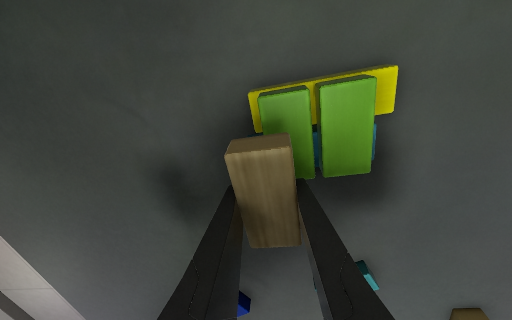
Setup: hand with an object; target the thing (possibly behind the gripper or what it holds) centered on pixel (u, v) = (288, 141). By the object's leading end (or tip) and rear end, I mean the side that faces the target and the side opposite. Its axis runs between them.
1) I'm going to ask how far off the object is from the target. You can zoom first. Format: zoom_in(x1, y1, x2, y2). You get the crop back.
zoom_in(160, 30, 420, 290)
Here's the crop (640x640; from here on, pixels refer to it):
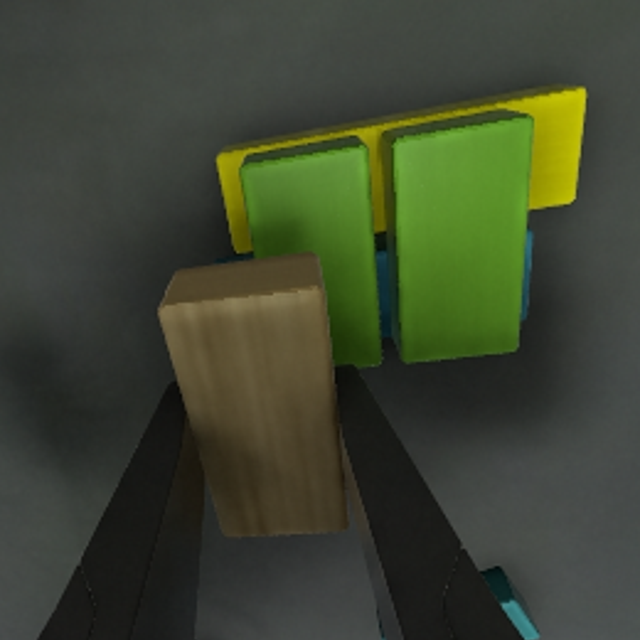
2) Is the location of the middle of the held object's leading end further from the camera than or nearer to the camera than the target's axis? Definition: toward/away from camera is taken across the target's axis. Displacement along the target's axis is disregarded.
further
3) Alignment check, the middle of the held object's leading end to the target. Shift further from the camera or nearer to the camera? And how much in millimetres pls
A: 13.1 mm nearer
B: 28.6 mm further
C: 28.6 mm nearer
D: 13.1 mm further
A
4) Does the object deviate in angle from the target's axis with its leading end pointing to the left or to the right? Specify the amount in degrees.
left, 1°
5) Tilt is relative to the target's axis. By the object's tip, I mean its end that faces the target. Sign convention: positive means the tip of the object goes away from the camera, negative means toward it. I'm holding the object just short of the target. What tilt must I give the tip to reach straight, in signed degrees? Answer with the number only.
3
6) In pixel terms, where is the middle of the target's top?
(316, 275)
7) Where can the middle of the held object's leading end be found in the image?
(266, 382)
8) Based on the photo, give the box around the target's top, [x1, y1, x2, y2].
[236, 141, 384, 379]
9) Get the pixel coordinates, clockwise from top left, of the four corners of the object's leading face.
(172, 267), (318, 247), (342, 474), (229, 482)
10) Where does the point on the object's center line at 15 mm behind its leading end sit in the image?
(265, 433)
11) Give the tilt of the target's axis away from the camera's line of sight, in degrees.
22°
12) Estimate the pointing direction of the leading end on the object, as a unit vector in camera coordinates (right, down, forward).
[0.08, -0.50, 0.86]
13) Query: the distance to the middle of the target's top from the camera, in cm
12.0 cm
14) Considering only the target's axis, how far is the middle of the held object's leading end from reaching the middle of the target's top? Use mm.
25.1 mm
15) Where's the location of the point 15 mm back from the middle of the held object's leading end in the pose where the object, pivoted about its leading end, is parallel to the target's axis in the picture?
(263, 430)
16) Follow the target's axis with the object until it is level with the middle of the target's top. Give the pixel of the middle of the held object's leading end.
(270, 325)
